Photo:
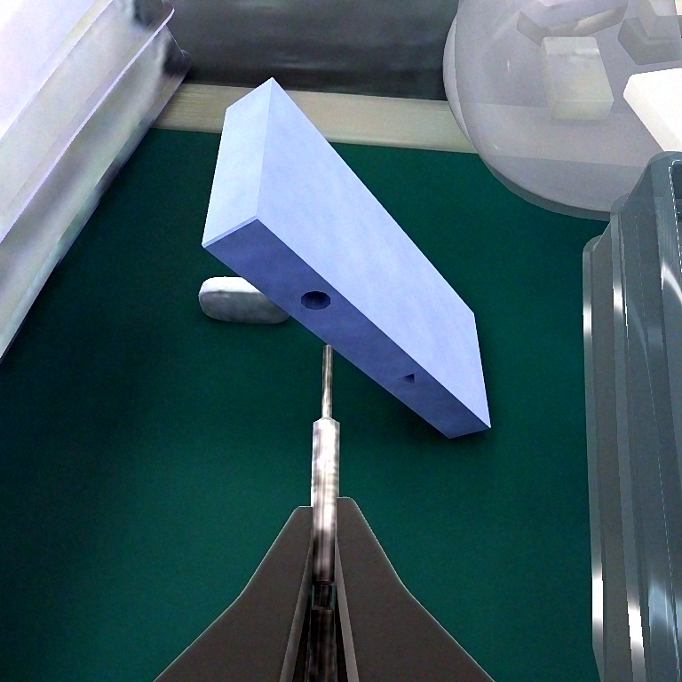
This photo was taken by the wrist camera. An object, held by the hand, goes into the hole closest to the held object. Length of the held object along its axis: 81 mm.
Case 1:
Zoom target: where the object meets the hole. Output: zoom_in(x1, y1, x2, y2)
zoom_in(220, 220, 530, 530)
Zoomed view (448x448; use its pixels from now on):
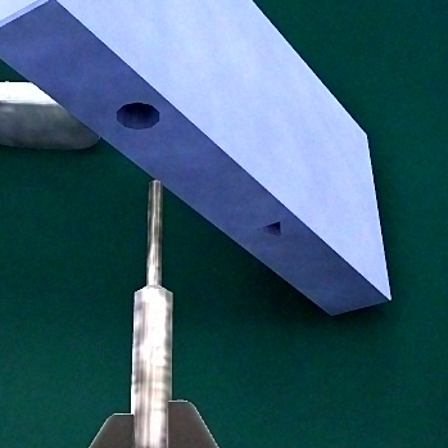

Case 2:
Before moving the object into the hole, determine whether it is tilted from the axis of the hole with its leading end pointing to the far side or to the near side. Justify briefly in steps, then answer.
If it were straight, the object would be seen about 57° from end-on
It's seen about 62° from end-on
Its tail end leans 62 - 57 = 5° to the far side, so its leading end points to the near side
So: Near side

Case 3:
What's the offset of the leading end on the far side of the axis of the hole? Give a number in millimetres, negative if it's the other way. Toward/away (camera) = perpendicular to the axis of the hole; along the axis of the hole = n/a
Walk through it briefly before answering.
Leading end at (155, 181), hole at (138, 116)
Gap along the axis ≈ 15.9 mm
Pushed straight in, it lands at (157, 103)
Its miss has a component of 13.7 px to the near side
Scale that way ≈ 3.61 px/mm
Offset = 13.7 / 3.61 = 3.8 mm
So: -3.8

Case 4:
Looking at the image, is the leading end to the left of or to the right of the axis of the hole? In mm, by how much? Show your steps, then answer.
Leading end at (155, 181), hole at (138, 116)
Gap along the axis ≈ 15.9 mm
Pushed straight in, it lands at (157, 103)
Its miss has a component of 19.0 px right
Scale that way ≈ 5.84 px/mm
Offset = 19.0 / 5.84 = 3.3 mm
So: 3.3 mm right
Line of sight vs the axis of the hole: 52 degrees
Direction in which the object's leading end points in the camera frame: [0.01, -0.88, 0.47]
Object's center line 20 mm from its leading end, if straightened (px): (153, 296)
